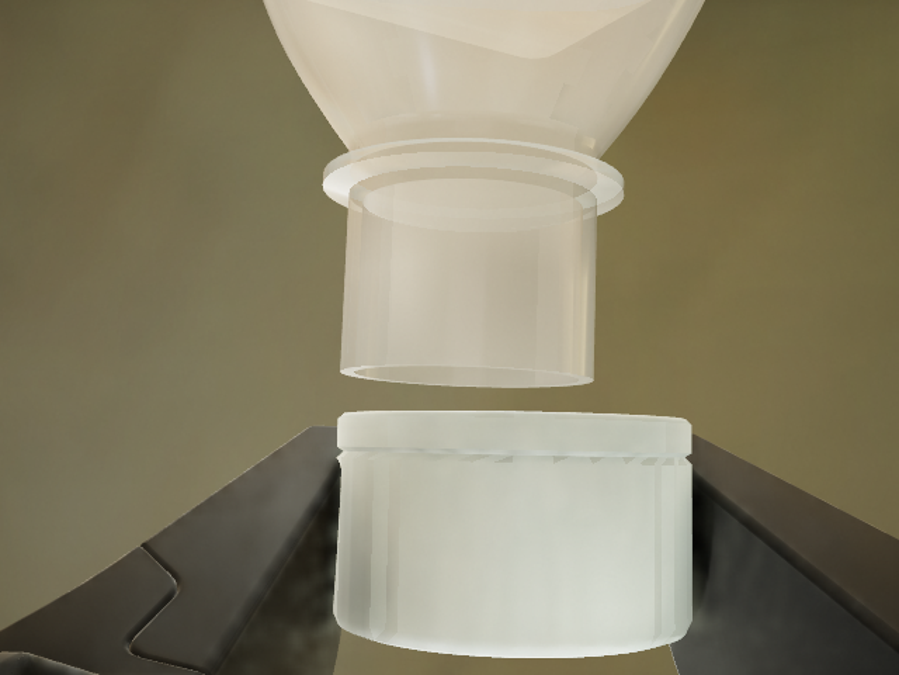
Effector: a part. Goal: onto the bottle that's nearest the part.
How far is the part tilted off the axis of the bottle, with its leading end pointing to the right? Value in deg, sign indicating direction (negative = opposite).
-1
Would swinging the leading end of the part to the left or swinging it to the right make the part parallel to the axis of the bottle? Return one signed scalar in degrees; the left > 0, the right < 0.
-1
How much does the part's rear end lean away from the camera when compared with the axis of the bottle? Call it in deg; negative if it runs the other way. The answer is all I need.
1
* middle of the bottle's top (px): (466, 377)
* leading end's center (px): (512, 417)
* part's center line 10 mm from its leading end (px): (511, 526)
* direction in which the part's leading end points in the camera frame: [0.02, -0.99, 0.10]
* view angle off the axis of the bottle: 85 degrees
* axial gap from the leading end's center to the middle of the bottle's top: 0.0040 m
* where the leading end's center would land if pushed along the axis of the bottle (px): (514, 374)
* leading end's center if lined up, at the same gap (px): (465, 418)
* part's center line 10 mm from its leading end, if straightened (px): (509, 526)
